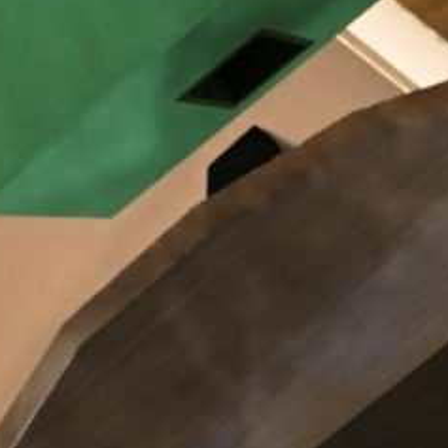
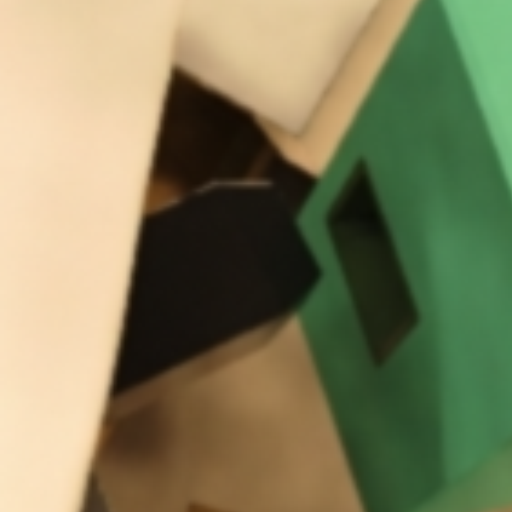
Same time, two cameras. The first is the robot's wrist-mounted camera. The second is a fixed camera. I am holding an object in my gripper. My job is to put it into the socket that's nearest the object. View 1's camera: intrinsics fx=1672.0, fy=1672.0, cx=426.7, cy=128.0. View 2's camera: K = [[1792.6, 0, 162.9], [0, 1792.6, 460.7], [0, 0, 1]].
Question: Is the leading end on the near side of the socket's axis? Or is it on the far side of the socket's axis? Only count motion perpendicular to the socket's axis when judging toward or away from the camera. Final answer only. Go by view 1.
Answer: Far side

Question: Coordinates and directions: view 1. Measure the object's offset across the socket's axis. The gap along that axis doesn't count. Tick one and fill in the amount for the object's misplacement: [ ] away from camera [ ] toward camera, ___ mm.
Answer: Away from camera, 3.5 mm

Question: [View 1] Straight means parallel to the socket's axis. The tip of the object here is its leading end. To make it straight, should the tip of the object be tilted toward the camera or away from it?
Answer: The tip should be tilted 11° toward the camera.

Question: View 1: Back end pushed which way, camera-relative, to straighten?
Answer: Away from the camera.
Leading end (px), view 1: (246, 151)
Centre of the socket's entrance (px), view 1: (247, 70)
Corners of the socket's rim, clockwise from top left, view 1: (185, 96), (259, 34), (306, 45), (235, 104)
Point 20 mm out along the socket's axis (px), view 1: (343, 225)
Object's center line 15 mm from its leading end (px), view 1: (314, 259)
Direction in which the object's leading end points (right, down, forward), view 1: [-0.51, -0.73, 0.45]
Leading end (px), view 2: (293, 242)
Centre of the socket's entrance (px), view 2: (369, 266)
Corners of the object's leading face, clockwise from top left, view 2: (273, 172), (330, 278), (311, 308), (258, 208)
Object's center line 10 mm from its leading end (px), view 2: (163, 304)
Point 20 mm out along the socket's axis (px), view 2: (106, 336)
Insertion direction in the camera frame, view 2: [0.95, -0.27, 0.19]
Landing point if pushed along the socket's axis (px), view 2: (381, 219)
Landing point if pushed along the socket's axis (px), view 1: (216, 102)
